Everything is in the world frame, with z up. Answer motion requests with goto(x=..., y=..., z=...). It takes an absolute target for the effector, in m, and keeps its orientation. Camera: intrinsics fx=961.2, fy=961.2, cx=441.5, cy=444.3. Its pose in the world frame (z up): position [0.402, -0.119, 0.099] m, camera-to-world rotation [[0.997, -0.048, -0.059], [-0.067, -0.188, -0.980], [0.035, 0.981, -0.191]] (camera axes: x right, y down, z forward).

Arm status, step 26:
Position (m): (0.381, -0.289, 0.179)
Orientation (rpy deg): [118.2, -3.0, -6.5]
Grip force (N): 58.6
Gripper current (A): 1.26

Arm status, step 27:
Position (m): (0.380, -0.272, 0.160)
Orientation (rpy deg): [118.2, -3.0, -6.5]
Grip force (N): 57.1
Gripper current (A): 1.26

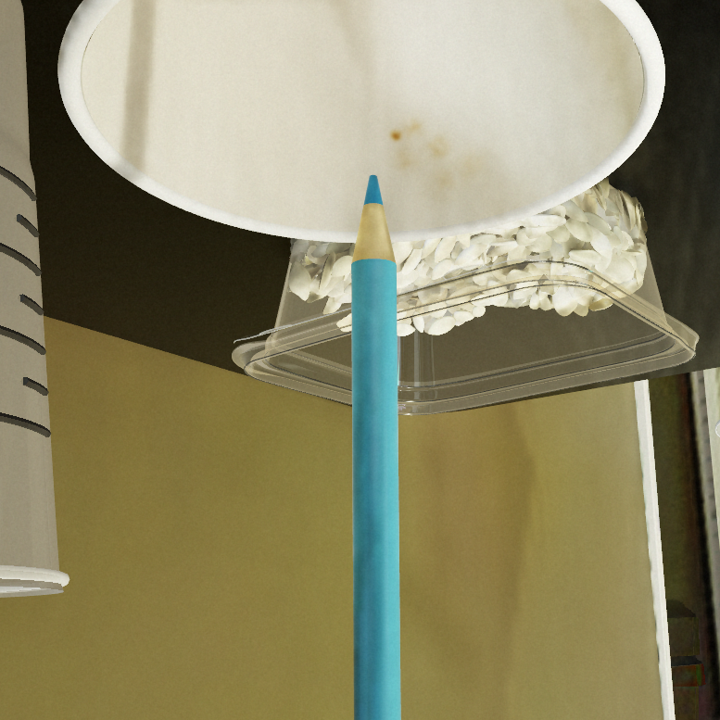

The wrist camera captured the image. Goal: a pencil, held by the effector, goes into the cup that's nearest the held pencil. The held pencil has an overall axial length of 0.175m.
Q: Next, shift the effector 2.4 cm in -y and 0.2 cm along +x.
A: goto(x=0.382, y=-0.296, z=0.160)
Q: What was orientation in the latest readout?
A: [118.2, -3.0, -6.5]
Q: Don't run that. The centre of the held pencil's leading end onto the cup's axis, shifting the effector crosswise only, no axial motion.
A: goto(x=0.380, y=-0.266, z=0.160)
